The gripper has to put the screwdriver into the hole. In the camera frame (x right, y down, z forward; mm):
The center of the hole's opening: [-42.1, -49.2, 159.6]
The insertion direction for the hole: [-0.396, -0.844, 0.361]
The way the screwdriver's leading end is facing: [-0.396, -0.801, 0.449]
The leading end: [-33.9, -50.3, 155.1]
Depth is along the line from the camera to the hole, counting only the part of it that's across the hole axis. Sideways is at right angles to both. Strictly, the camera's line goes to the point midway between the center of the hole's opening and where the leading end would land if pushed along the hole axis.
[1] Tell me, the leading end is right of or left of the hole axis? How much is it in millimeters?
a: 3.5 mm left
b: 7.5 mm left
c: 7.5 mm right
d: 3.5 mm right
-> c
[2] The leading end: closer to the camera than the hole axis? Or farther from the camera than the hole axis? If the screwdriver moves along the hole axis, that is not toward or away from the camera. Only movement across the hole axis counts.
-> Closer
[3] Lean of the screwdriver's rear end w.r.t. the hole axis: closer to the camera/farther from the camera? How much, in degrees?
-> Closer, 6 degrees
